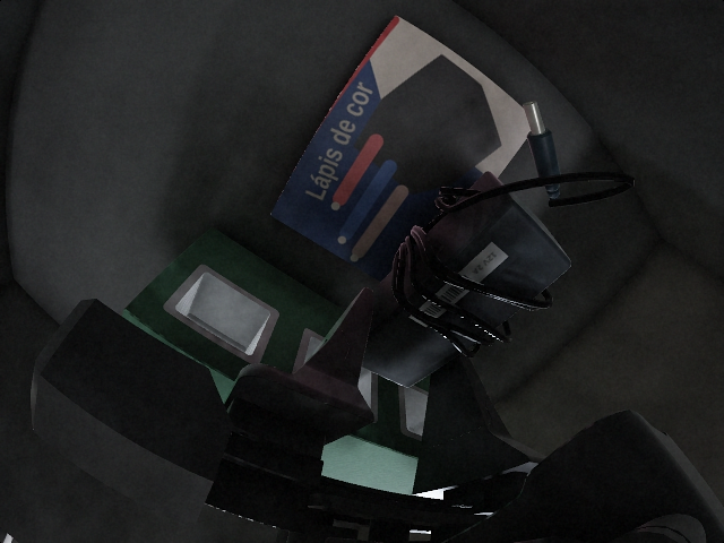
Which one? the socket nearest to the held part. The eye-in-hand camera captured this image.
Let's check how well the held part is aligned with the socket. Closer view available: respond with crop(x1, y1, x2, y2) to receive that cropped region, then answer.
crop(190, 80, 620, 510)
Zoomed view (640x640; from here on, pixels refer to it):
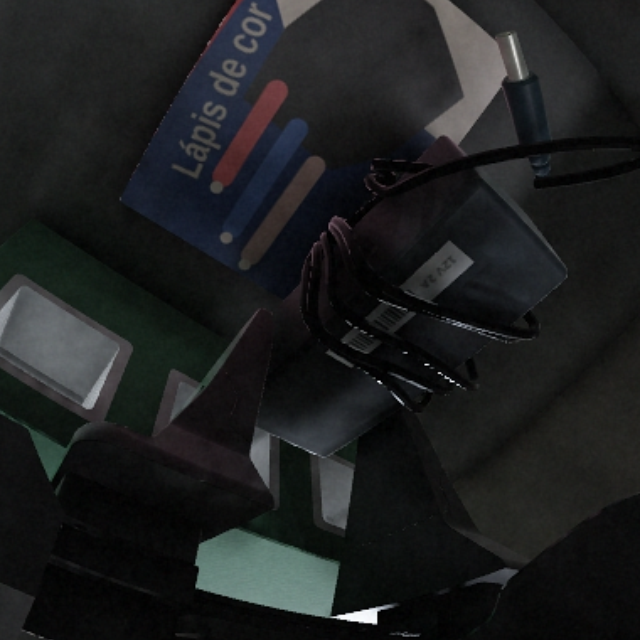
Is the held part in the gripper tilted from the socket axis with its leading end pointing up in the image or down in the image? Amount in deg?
3 degrees up
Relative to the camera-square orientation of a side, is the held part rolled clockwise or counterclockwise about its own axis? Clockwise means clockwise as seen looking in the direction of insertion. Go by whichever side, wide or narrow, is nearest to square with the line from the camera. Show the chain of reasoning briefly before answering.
Across its leading end, its midline runs from [233, 377] to [324, 424]
Square to the camera, that would run from [245, 358] to [317, 445]
So it's rolled about 34° counterclockwise
=> Counterclockwise
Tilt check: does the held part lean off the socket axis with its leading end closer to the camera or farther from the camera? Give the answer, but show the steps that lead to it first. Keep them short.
If it were straight, the held part would be seen about 57° from end-on
It's seen about 50° from end-on
Its tail end leans 57 - 50 = 7° closer to the camera, so its leading end points farther from the camera
=> Farther
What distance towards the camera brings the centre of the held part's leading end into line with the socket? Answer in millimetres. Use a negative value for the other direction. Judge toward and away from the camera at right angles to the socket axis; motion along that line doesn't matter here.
12.4
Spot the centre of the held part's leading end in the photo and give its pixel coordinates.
[281, 402]
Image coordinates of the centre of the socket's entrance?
[222, 438]
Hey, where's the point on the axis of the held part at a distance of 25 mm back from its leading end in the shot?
[332, 360]
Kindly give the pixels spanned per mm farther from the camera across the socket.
2.0
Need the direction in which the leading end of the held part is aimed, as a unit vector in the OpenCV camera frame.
[-0.56, 0.63, 0.53]
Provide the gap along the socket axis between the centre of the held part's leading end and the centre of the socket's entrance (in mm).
18.1
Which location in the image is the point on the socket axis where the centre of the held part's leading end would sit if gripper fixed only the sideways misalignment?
[255, 407]
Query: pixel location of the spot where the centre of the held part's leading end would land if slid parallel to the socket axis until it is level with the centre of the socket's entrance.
[248, 431]
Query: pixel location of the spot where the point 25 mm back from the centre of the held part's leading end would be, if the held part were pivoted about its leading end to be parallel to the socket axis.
[332, 353]
